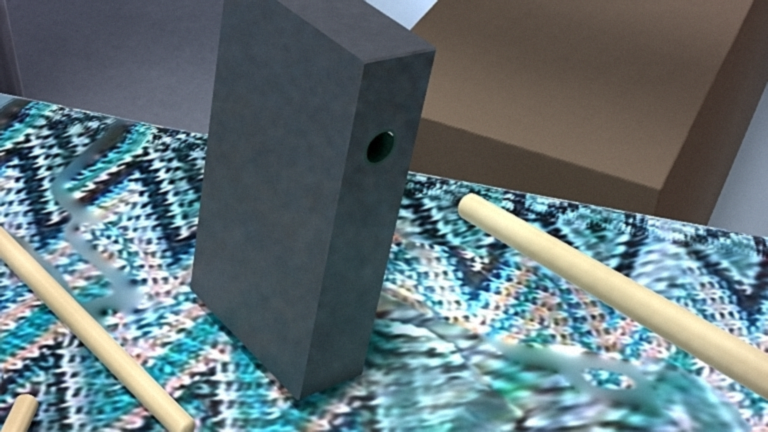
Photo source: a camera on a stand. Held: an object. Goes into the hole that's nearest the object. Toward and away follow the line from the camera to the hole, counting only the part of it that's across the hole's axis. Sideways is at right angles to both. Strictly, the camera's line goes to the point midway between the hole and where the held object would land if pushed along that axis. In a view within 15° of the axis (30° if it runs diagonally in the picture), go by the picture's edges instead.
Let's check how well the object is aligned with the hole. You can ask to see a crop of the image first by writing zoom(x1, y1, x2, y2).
zoom(260, 50, 570, 360)
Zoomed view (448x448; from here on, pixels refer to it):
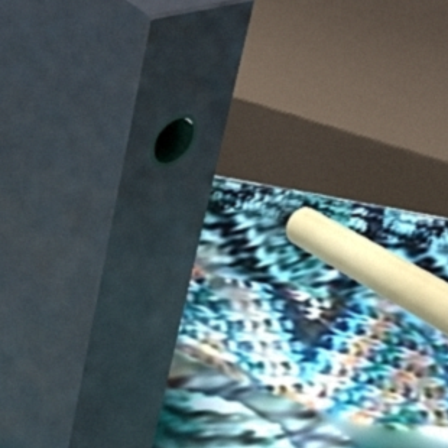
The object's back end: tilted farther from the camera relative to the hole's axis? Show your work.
If it were straight, the object would be seen about 57° from end-on
It's seen about 47° from end-on
Its back end leans 57 - 47 = 10° closer to the camera, so its leading end points farther from the camera
So: no
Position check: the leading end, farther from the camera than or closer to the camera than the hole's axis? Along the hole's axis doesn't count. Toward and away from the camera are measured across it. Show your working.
Leading end at (297, 222), hole at (174, 140)
Gap along the axis ≈ 29.7 mm
Pushed straight in, it lands at (175, 130)
Its miss has a component of 5.6 px closer to the camera
Scale that way ≈ 3.78 px/mm
Offset = 5.6 / 3.78 = 1.5 mm
So: closer
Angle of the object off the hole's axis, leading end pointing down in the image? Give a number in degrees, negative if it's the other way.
5
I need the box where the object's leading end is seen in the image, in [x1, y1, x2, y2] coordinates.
[281, 204, 312, 240]
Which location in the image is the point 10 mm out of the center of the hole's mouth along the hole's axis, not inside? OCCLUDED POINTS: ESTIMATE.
(213, 170)
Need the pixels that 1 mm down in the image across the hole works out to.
6.1
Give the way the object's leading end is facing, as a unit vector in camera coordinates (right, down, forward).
[-0.58, -0.37, 0.72]
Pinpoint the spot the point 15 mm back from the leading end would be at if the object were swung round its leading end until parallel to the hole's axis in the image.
(365, 274)
